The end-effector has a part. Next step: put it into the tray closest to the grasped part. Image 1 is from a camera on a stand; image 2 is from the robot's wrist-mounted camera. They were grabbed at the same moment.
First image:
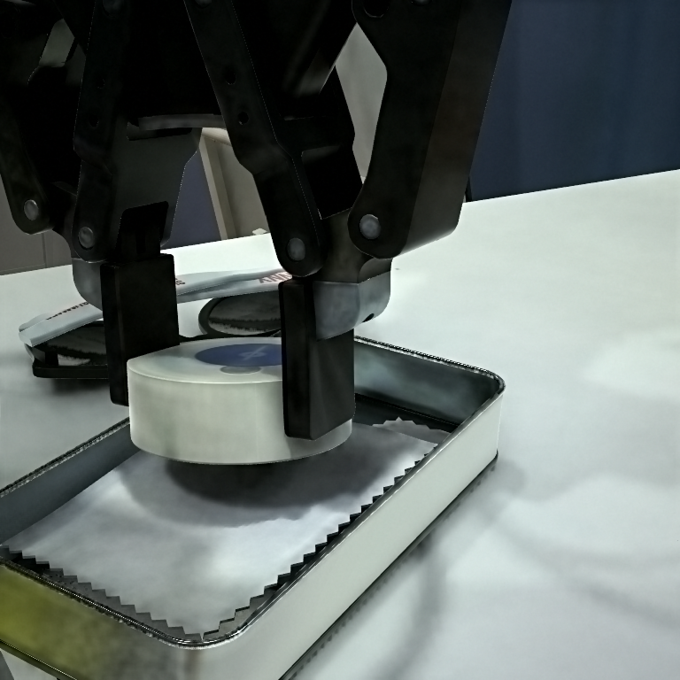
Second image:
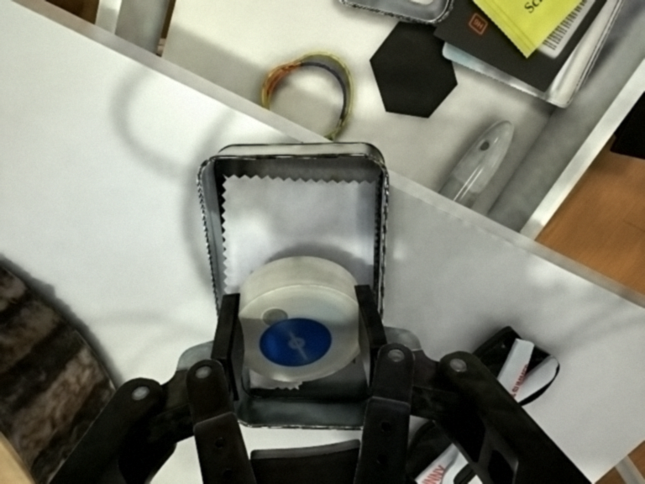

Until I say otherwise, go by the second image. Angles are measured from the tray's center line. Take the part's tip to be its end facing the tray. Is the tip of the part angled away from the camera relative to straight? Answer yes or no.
no
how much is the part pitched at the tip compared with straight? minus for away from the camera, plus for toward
+8°
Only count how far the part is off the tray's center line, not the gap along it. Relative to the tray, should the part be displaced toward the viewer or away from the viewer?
Away from the viewer
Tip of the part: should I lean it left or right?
Right.
